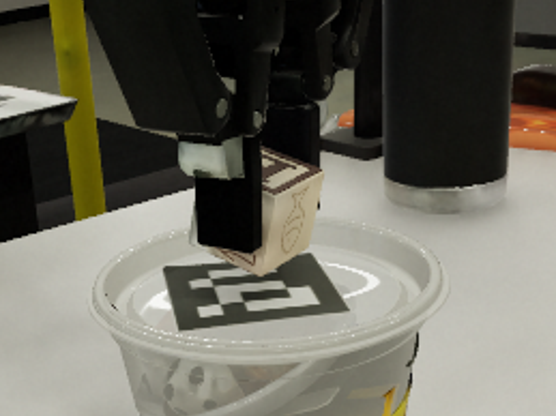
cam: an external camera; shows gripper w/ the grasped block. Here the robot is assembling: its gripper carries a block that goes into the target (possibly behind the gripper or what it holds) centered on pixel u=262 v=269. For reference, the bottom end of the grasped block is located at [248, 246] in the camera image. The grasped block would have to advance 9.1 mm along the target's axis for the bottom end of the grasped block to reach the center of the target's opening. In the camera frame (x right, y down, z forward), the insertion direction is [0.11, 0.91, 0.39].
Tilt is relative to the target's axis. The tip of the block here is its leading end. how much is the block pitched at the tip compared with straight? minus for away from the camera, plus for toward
-8°
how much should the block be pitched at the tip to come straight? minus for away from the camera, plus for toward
+8°
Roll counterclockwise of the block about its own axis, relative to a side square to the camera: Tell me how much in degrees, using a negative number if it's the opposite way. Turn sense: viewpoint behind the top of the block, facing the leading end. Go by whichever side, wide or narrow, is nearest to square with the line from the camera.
-29
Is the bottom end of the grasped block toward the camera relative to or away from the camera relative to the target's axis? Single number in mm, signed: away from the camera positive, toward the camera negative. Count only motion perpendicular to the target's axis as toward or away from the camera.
-2
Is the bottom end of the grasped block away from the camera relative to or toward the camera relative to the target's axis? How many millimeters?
toward, 2 mm
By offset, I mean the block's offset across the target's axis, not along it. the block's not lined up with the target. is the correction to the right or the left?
to the right
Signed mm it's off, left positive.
4 mm
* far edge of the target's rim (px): [259, 218]
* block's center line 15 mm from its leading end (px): [255, 207]
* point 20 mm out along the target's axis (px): [259, 213]
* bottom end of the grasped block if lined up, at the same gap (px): [261, 244]
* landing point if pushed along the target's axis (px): [249, 272]
